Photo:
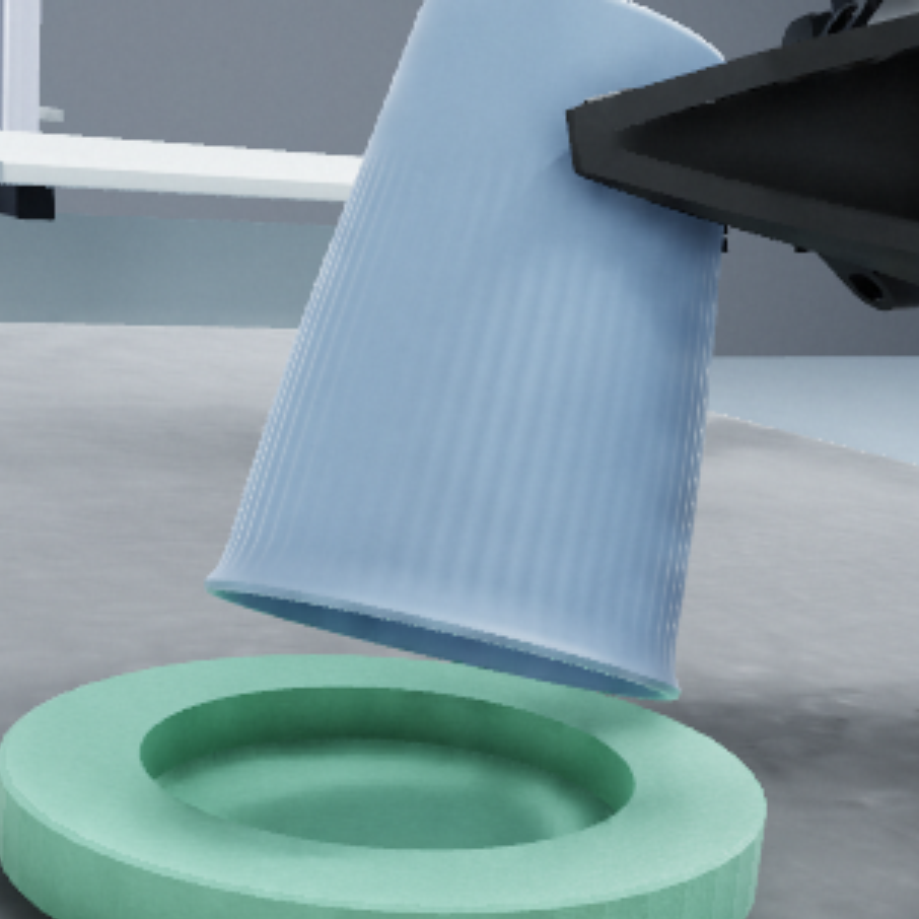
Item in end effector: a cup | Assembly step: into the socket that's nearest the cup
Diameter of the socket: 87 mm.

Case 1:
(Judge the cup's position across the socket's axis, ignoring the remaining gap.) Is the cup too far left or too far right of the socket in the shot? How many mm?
Right, 7.4 mm

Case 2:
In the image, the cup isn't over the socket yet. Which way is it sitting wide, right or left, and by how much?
Right, 7.4 mm

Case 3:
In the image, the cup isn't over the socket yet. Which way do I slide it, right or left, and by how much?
Left, 7.4 mm

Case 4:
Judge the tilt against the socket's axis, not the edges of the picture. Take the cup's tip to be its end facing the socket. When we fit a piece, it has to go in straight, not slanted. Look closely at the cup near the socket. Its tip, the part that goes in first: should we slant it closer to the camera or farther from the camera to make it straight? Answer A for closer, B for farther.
B

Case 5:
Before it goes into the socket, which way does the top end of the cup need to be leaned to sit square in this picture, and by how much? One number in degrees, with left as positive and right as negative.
8°

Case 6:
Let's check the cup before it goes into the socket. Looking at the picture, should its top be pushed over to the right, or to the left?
Left

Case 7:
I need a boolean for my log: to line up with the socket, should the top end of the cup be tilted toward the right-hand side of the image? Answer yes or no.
no
